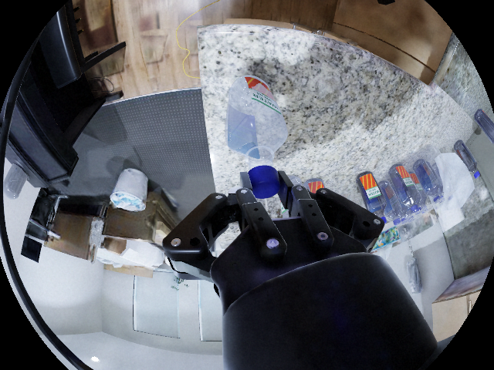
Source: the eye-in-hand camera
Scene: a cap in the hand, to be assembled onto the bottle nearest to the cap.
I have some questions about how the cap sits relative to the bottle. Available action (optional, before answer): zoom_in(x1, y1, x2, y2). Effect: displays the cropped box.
zoom_in(210, 110, 310, 210)
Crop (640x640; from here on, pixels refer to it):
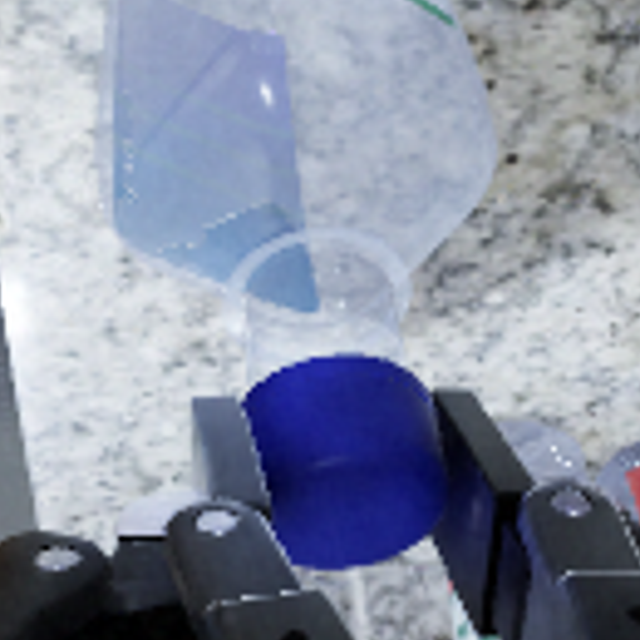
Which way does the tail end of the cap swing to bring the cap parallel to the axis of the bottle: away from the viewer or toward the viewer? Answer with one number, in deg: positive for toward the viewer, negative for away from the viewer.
-4
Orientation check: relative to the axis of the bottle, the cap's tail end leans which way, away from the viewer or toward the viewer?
Toward
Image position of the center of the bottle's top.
[325, 371]
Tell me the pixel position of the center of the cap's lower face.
[332, 421]
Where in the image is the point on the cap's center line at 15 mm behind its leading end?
[345, 502]
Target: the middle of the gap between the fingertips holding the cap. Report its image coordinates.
[328, 450]
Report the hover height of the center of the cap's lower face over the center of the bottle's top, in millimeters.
8 mm
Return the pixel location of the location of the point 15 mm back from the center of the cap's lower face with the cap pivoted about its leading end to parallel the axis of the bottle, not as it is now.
[344, 505]
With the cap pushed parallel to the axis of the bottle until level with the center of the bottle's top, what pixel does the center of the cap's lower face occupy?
[325, 379]
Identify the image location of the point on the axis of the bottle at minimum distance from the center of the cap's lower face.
[332, 413]
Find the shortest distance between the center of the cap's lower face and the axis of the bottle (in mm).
2 mm
